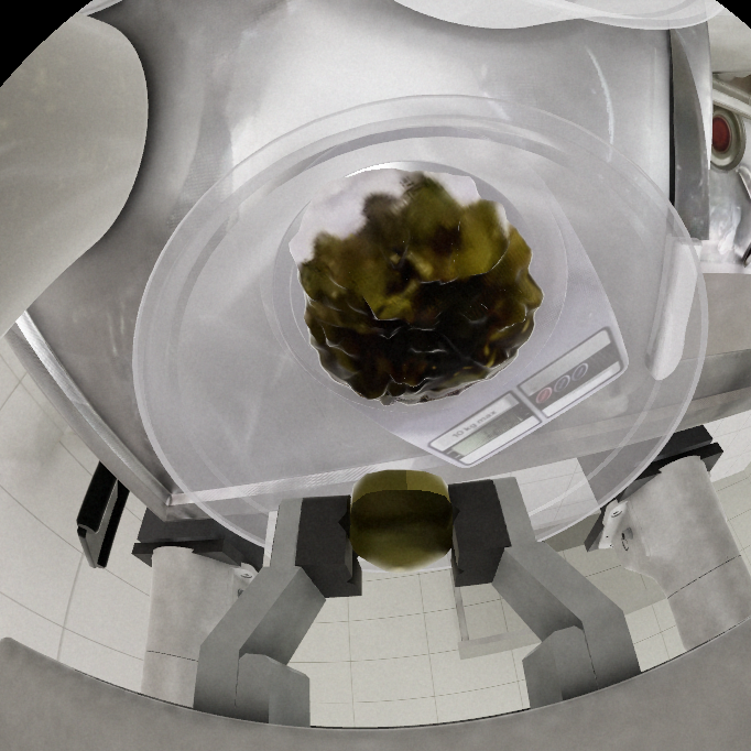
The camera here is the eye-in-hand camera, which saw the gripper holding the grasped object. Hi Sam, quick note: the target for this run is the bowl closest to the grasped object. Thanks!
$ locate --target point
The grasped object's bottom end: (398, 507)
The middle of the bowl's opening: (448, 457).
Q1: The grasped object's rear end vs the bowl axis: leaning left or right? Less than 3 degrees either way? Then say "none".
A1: none

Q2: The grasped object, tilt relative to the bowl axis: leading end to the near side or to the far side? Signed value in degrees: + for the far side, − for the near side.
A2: 8

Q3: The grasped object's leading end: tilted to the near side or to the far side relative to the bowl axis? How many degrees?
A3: 8 degrees to the far side

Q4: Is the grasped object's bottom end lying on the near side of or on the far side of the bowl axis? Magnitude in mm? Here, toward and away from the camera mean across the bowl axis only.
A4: 3 mm to the near side

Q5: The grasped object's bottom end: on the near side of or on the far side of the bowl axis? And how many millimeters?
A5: 3 mm to the near side

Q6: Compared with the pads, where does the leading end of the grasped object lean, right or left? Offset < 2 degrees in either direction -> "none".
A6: none

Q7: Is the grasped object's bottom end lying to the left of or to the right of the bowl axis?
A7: left

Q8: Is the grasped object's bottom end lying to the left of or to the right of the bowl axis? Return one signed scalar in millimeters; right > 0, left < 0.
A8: -13

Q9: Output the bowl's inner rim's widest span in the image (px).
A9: 562

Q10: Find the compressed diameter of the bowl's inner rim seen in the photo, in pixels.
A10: 445

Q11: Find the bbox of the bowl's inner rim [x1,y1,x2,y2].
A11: [146, 118, 699, 569]

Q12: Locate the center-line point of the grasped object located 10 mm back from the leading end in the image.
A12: (401, 545)

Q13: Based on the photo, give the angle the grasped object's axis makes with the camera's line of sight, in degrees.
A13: 51

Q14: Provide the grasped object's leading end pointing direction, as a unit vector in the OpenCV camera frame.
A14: [-0.06, -0.61, 0.79]

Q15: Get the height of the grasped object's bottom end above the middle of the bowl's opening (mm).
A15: 14

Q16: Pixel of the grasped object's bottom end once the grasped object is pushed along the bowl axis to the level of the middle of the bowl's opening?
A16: (394, 459)
